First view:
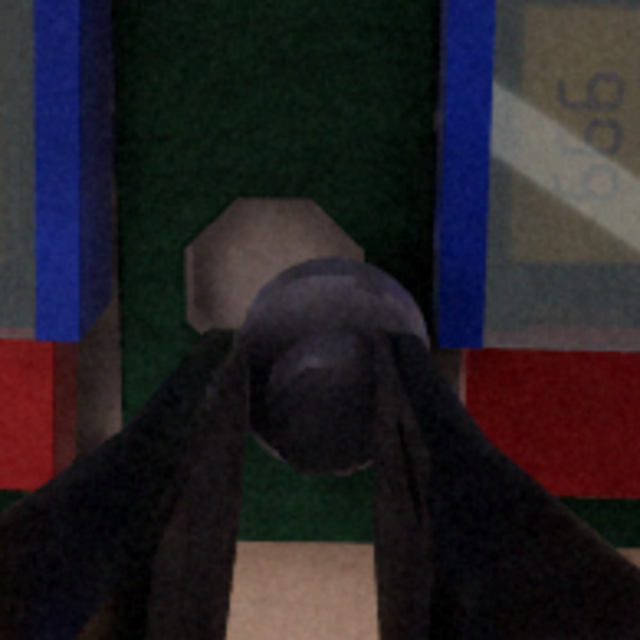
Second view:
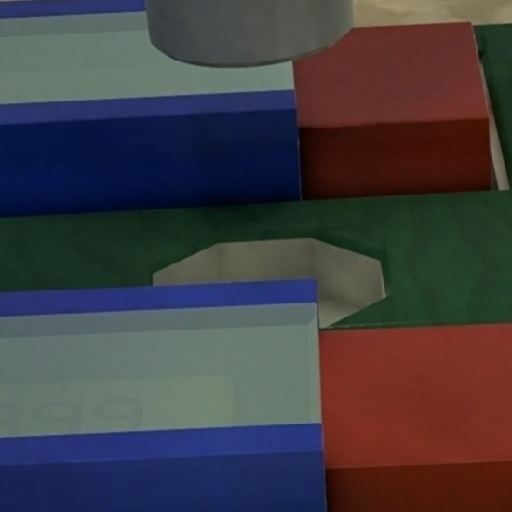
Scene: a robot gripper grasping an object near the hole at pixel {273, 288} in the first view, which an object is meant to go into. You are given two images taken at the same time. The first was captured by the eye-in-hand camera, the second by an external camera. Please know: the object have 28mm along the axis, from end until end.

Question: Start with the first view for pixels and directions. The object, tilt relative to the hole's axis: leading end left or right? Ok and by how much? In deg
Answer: 0 degrees
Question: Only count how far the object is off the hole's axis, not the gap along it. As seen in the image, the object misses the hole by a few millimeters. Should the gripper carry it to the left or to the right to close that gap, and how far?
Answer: To the left, 10.7 mm
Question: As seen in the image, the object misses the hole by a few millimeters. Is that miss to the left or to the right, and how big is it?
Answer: To the right, 10.7 mm
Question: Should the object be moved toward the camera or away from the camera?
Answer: away from the camera
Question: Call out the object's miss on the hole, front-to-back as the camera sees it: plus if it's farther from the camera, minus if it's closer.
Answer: -2.5 mm
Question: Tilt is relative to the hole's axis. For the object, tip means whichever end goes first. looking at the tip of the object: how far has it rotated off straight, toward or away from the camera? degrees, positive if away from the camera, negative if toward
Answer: +3°
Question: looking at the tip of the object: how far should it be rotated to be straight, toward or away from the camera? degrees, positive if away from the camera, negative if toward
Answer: -3°
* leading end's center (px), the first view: (333, 348)
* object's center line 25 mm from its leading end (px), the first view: (327, 410)
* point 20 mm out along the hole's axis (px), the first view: (260, 327)
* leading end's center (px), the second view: (253, 33)
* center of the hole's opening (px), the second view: (268, 279)
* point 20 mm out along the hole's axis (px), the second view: (260, 132)
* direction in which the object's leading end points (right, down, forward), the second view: [0.08, 0.91, 0.41]
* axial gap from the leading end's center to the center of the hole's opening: 29.0 mm
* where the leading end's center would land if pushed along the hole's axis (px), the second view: (264, 244)
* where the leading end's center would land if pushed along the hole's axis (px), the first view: (341, 288)
